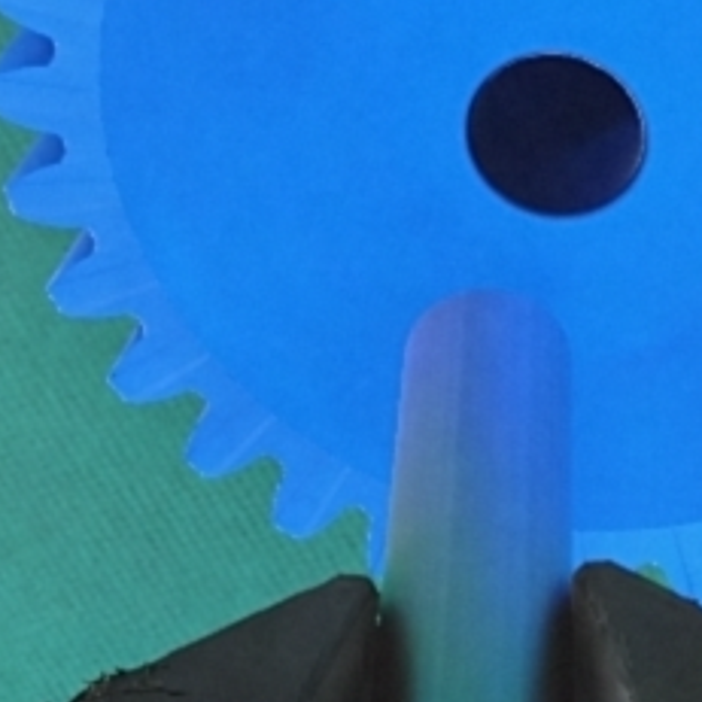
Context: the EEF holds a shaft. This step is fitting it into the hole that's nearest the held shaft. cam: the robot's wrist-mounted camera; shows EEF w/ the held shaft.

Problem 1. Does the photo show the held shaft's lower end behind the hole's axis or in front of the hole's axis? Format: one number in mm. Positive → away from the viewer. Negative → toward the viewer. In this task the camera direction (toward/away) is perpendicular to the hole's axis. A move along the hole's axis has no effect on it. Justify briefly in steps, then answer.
Leading end at [488, 358], hole at [555, 137]
Gap along the axis ≈ 29.5 mm
Pushed straight in, it lands at [553, 172]
Its miss has a component of 33.9 px away from the viewer
Scale that way ≈ 11.03 px/mm
Offset = 33.9 / 11.03 = 3.1 mm
=> 3.1

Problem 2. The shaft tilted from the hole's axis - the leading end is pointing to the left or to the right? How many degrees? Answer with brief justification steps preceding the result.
Leading end at [488, 358]
30 mm back along its center line: [476, 610]
If it were straight, that would be at [403, 601]
The difference has a component of 71.9 px to the right
At about 15.94 px/mm, that's 71.9 / 15.94 = 4.5 mm
Its tail end leans asin(4.5 / 30) = 9° that way, so its leading end points to the left
=> 9° left
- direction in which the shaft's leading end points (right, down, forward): [0.08, -0.56, 0.82]
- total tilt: 9°
